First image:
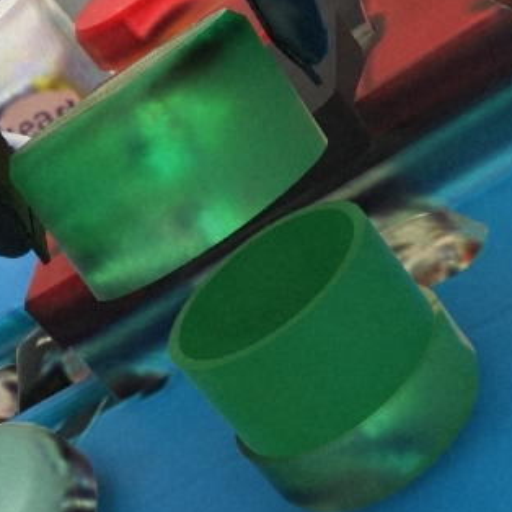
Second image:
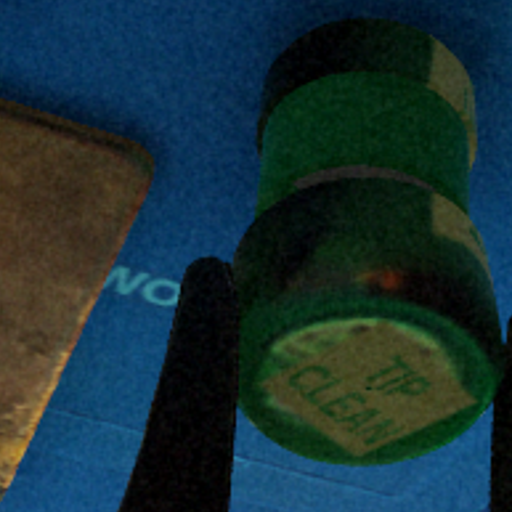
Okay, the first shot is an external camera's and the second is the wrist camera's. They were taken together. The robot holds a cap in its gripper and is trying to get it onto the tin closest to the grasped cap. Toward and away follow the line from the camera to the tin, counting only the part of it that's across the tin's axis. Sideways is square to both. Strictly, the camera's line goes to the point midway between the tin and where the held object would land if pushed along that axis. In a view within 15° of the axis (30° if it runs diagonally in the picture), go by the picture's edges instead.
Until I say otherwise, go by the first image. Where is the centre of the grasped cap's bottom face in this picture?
[210, 217]
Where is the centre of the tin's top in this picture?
[264, 282]
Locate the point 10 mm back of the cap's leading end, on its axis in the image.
[156, 138]
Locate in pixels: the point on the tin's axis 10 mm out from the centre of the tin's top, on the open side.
[208, 213]
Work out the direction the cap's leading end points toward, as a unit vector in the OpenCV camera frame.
[0.54, 0.78, 0.32]
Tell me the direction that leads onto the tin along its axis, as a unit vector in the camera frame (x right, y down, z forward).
[0.55, 0.68, 0.48]
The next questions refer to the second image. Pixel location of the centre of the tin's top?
[362, 231]
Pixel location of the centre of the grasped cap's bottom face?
[360, 278]
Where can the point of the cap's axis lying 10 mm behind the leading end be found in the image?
[364, 340]
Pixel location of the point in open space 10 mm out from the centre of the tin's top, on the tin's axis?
[359, 297]
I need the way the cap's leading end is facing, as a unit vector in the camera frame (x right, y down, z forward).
[-0.05, -0.70, 0.71]
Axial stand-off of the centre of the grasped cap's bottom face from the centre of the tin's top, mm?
8.8 mm
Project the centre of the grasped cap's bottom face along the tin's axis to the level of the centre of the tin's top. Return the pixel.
[362, 220]
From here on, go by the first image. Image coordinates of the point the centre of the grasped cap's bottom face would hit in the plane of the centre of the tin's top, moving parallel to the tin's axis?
[259, 276]
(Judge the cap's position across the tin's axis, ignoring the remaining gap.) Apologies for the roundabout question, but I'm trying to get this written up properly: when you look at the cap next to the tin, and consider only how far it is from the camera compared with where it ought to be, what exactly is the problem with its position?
It's too far from the camera
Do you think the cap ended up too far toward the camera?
No
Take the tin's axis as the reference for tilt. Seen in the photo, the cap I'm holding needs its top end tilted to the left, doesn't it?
Yes
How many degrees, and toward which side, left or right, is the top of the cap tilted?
4 degrees, right
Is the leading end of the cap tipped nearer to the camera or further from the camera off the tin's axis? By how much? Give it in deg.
10 degrees nearer
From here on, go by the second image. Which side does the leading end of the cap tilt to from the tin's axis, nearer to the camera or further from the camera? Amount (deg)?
10 degrees further
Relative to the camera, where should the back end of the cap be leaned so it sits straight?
Away from the camera
